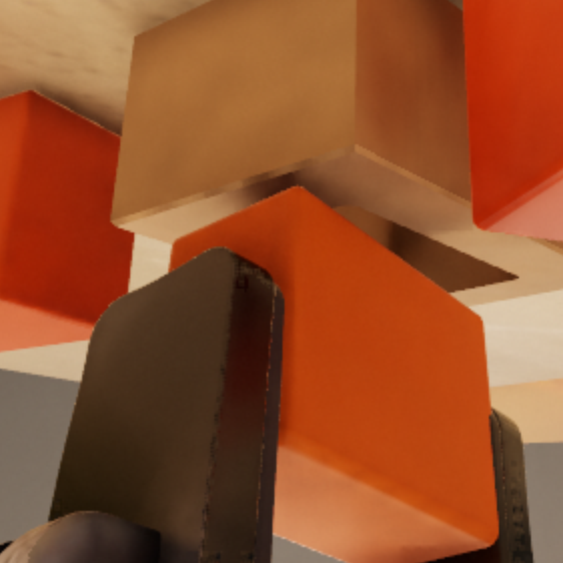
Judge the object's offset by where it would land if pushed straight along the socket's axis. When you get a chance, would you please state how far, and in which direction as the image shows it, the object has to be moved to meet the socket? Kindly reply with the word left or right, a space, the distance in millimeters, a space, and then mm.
right 5.1 mm
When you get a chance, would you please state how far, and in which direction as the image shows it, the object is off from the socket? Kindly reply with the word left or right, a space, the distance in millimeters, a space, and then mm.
left 5.1 mm
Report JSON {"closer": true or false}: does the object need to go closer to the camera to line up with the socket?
{"closer": false}
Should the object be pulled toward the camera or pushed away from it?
pushed
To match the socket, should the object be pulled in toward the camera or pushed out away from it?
Pushed out
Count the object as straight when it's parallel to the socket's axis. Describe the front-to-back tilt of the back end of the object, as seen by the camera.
Leaning toward the camera
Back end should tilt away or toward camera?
away
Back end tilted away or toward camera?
toward
